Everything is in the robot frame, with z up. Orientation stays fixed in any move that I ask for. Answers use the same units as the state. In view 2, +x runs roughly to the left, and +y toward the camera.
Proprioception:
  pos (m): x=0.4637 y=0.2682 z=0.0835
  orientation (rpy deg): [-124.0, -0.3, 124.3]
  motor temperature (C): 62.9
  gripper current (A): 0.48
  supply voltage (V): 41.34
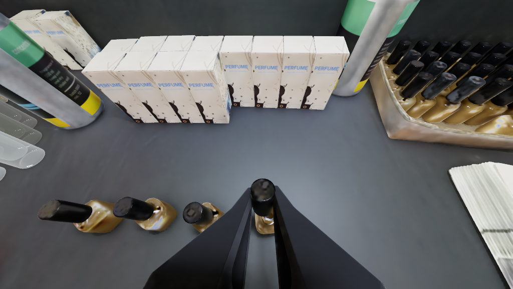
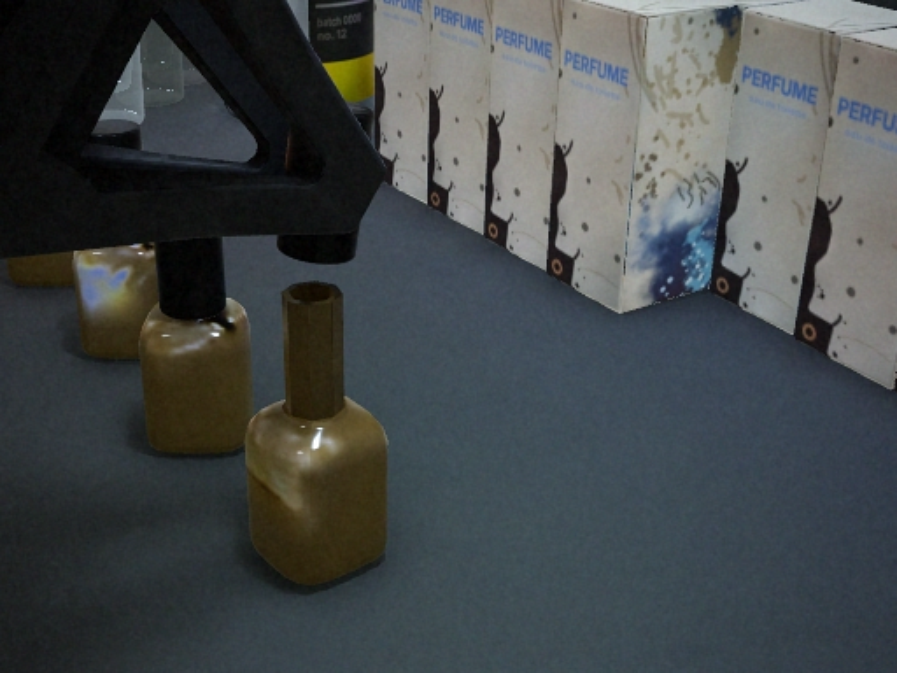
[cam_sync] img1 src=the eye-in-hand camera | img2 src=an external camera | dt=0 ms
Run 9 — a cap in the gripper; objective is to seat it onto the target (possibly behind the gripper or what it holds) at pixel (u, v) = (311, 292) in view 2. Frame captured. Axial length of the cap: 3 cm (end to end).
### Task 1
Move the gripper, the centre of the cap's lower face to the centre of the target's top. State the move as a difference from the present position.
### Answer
x=0.0002 y=0.0065 z=-0.0057

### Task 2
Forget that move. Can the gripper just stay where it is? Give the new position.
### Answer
x=0.4637 y=0.2682 z=0.0835
